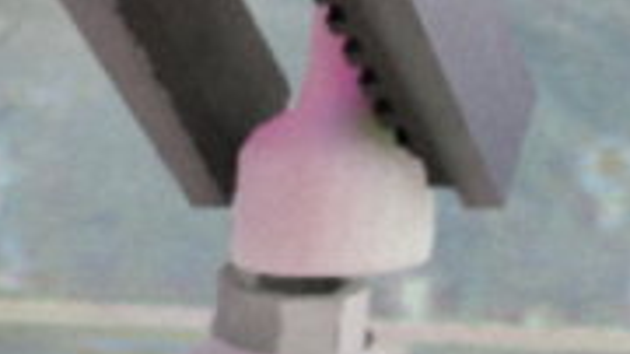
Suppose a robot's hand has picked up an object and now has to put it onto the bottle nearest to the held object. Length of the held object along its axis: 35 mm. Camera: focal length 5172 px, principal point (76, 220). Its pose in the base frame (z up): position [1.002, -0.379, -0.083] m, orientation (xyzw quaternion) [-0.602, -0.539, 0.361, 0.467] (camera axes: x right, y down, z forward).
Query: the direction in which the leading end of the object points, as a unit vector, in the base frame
[0.09, 0.02, -1.00]
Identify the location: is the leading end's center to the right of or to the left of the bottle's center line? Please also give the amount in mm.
2.9 mm right
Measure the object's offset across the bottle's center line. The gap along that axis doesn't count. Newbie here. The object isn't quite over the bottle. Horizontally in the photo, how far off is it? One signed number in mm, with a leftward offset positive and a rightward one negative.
-2.9 mm
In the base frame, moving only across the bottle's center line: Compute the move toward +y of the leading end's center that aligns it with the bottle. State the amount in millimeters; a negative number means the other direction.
-2.8
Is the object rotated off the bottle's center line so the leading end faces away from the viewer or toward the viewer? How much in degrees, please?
5° toward
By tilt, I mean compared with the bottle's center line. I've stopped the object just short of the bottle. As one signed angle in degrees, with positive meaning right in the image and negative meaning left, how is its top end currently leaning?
-2°
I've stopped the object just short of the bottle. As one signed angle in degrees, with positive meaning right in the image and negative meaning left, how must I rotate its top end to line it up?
2°
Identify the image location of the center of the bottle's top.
(293, 277)
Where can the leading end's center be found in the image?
(329, 266)
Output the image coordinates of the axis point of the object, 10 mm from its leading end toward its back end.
(334, 149)
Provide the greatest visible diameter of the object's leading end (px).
196
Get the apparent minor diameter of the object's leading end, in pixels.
45
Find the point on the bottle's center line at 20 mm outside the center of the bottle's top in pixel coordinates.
(313, 48)
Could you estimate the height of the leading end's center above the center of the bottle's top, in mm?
1.3
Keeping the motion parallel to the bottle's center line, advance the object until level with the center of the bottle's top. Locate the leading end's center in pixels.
(328, 280)
